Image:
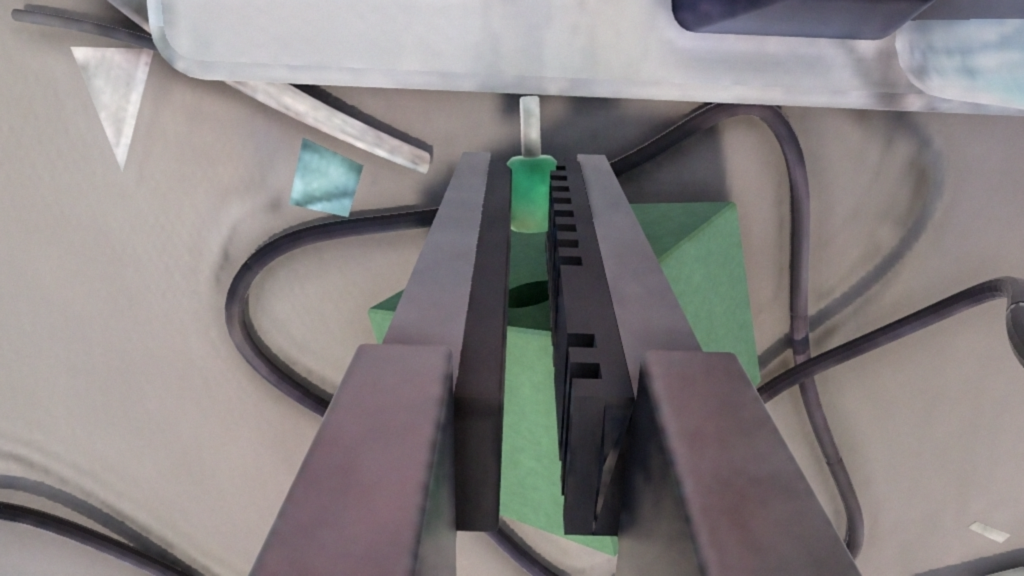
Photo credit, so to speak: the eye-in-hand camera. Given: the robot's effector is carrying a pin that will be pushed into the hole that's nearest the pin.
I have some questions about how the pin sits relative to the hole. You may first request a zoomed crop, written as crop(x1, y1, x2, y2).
crop(410, 50, 720, 360)
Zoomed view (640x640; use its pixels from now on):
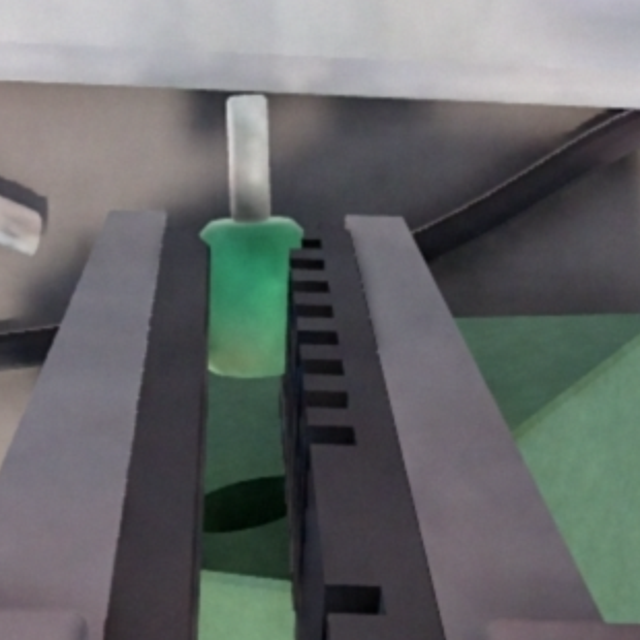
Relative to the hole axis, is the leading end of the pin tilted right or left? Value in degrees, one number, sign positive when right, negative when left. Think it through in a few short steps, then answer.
Leading end at [255, 367]
10 mm back along its center line: [250, 207]
If it were straight, that would be at [218, 213]
The difference has a component of 32.7 px right
At about 16.39 px/mm, that's 32.7 / 16.39 = 2.0 mm
Its rear end leans asin(2.0 / 10) = 12° that way, so its leading end points left
So: -12
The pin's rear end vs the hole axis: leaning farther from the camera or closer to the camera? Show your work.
If it were straight, the pin would be seen about 74° from end-on
It's seen about 78° from end-on
Its rear end leans 78 - 74 = 4° farther from the camera, so its leading end points closer to the camera
So: Farther
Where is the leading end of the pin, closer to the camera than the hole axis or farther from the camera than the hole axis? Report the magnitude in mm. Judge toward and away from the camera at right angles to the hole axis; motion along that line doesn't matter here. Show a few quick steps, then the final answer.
Leading end at [255, 367], hole at [247, 503]
Gap along the axis ≈ 7.7 mm
Pushed straight in, it lands at [281, 478]
Its miss has a component of 15.8 px farther from the camera
Scale that way ≈ 5.4 px/mm
Offset = 15.8 / 5.4 = 2.9 mm
So: Farther, 2.9 mm
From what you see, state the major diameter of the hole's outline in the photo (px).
136 px
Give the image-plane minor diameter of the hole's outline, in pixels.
48 px
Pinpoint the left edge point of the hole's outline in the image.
[180, 519]
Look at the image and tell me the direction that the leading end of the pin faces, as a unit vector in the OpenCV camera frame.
[0.04, 0.96, 0.29]
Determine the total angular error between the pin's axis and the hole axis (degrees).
12°
